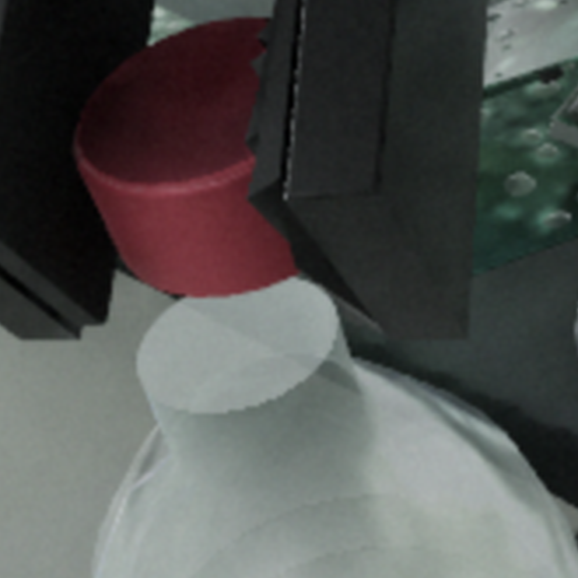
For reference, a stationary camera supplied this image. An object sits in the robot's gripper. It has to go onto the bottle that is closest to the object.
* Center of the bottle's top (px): (235, 339)
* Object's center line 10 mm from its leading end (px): (212, 129)
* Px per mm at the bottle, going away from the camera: 5.9
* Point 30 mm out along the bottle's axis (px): (148, 102)
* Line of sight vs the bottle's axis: 52.1°
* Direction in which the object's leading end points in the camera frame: [0.38, 0.73, 0.56]
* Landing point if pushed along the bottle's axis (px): (292, 350)
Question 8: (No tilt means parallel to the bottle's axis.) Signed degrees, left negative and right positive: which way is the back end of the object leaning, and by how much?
-2.8°
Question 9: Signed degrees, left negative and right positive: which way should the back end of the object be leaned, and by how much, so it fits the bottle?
+2.8°
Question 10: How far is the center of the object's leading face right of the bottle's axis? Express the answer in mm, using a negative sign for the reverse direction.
5.3
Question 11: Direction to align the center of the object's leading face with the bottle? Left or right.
Left
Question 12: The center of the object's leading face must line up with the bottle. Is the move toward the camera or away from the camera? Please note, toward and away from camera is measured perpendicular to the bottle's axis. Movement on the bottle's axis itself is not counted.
Away
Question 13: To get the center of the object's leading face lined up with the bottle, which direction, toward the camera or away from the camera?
Away
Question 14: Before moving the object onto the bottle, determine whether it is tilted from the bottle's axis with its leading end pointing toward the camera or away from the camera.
Away
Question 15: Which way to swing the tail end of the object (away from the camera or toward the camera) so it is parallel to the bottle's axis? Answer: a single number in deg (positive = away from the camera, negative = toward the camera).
6.5
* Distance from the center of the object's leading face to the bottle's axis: 7.0 mm
